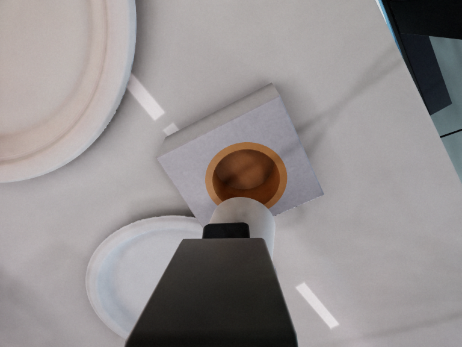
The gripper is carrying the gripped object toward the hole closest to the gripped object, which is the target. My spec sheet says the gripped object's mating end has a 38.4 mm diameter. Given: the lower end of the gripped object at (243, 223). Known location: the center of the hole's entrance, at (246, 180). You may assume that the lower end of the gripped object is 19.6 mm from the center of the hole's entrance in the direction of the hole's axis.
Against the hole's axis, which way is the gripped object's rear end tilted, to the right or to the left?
left
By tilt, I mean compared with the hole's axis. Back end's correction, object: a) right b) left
a
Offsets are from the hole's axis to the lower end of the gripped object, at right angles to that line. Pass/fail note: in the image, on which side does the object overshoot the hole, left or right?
Left
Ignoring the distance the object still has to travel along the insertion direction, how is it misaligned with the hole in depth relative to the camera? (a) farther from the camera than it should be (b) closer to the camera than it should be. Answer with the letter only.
a
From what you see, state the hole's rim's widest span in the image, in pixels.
68
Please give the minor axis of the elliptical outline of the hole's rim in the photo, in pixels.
60
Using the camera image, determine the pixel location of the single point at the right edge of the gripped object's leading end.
(275, 224)
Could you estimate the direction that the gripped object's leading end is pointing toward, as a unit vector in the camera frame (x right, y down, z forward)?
[0.18, -0.43, 0.88]
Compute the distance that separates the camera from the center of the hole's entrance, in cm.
20.5 cm
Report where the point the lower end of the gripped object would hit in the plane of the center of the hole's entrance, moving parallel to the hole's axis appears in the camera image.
(241, 206)
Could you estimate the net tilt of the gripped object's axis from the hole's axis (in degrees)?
11
